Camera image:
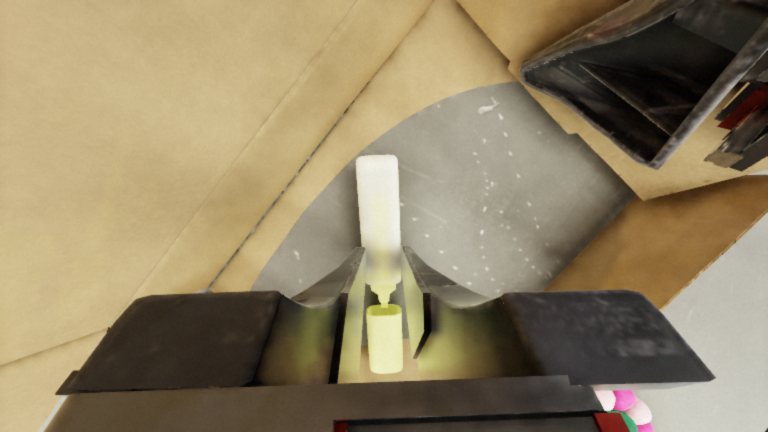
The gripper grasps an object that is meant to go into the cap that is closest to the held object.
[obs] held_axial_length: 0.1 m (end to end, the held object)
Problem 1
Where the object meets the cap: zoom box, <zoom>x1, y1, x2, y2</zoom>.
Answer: <zoom>340, 250, 440, 350</zoom>
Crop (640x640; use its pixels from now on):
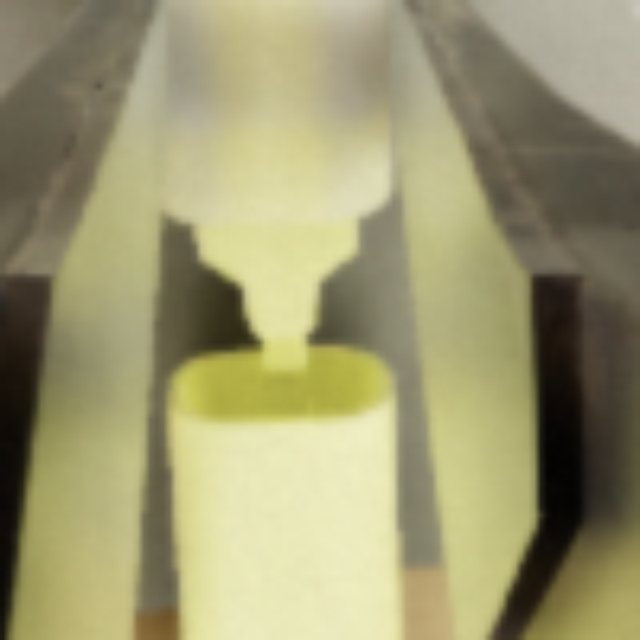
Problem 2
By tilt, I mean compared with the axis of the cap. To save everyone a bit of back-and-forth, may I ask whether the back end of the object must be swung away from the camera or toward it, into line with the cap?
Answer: Away
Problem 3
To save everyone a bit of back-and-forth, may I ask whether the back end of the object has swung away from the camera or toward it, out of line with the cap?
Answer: Toward
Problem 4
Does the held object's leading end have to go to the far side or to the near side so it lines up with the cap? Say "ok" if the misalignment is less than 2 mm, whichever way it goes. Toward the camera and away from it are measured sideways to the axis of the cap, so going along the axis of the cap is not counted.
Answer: ok
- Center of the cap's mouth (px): (280, 383)
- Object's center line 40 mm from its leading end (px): (267, 29)
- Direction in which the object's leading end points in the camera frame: [0.04, 0.94, 0.33]
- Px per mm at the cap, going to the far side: 4.7
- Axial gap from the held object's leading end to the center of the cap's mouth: 2.0 mm
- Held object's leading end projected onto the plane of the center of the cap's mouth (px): (285, 383)
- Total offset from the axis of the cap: 0.5 mm
